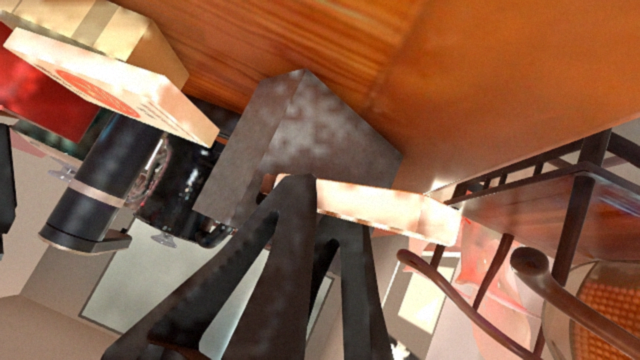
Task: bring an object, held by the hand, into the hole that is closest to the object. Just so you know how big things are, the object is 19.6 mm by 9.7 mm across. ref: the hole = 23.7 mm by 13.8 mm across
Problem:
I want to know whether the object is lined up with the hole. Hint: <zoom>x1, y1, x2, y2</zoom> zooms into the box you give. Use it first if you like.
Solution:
<zoom>190, 80, 420, 310</zoom>
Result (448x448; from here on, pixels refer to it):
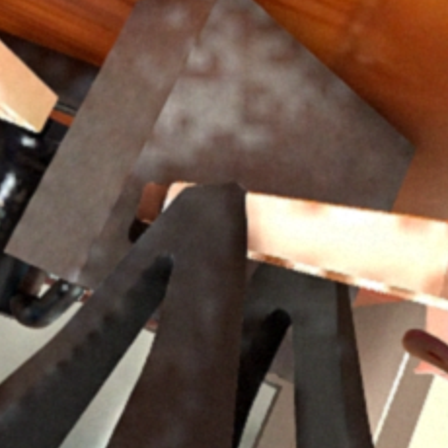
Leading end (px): [174, 211]
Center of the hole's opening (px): [182, 233]
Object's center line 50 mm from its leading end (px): [357, 249]
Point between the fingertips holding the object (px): [265, 213]
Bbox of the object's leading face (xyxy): [133, 184, 214, 242]
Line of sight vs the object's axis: 34°
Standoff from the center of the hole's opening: 3.9 mm
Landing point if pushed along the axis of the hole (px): [164, 209]
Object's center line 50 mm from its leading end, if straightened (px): [352, 248]
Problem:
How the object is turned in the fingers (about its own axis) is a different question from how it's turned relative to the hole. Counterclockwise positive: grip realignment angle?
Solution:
-11°
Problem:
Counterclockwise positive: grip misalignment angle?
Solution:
+11°
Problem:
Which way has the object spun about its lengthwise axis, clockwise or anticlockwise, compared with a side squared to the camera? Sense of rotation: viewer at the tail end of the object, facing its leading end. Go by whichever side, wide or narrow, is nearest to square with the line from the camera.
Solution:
Clockwise
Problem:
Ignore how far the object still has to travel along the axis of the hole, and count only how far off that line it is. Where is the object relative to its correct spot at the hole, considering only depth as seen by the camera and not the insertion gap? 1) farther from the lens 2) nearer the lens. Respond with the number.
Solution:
2
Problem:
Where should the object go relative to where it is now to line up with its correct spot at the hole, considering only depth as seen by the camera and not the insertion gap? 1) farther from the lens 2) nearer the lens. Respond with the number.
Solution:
1
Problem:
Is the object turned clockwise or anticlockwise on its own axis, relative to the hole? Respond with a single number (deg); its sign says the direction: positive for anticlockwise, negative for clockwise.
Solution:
10
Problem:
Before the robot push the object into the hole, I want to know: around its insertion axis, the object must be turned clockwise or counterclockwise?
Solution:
Clockwise
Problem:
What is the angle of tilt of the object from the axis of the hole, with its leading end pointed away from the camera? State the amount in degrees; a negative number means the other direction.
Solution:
-1
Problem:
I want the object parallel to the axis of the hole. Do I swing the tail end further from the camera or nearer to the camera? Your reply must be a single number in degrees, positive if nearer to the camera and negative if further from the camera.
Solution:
1
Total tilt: 1°
